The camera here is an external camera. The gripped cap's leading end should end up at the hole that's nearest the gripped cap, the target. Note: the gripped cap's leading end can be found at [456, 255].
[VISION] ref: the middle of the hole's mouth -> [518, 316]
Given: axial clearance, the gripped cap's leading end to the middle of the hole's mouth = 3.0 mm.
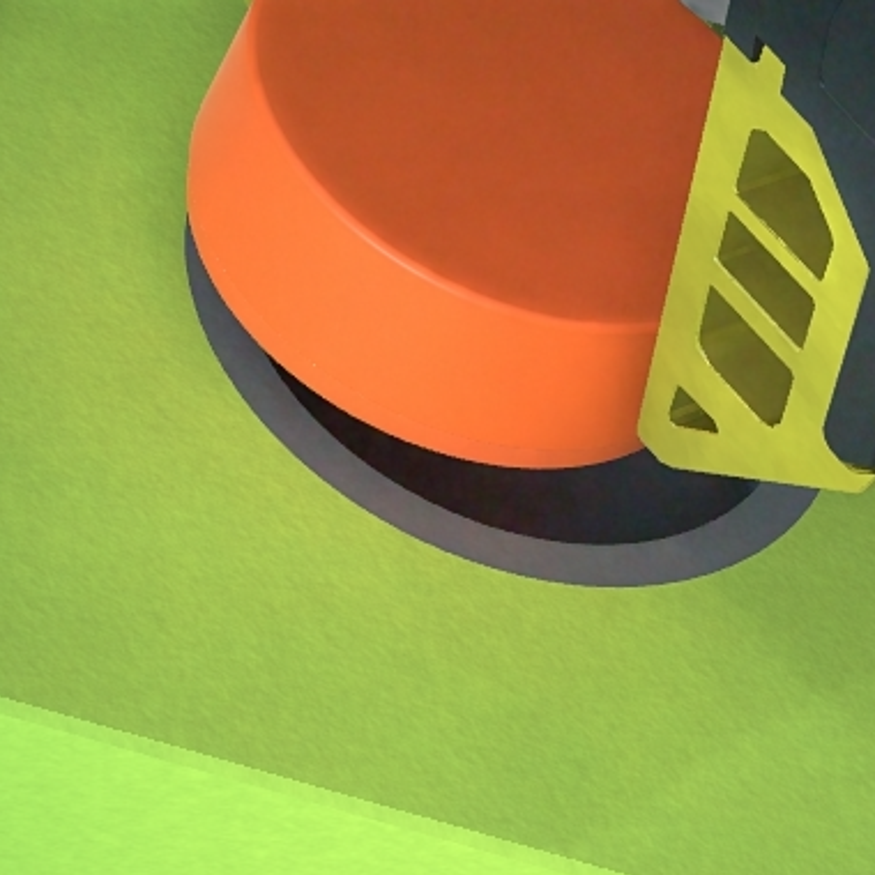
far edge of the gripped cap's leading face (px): [537, 97]
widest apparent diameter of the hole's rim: 590 px
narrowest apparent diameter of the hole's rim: 393 px
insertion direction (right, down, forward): [-0.36, 0.64, 0.67]
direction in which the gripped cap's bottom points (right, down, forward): [-0.37, 0.65, 0.66]
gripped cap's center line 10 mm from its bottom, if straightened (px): [495, 177]
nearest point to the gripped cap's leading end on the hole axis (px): [530, 293]
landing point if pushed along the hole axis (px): [445, 278]

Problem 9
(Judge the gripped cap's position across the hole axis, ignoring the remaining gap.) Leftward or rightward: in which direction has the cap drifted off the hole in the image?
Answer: Leftward

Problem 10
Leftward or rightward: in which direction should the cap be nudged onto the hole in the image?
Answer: Rightward

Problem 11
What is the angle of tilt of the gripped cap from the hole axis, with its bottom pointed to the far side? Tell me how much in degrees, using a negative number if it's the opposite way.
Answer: -1.1
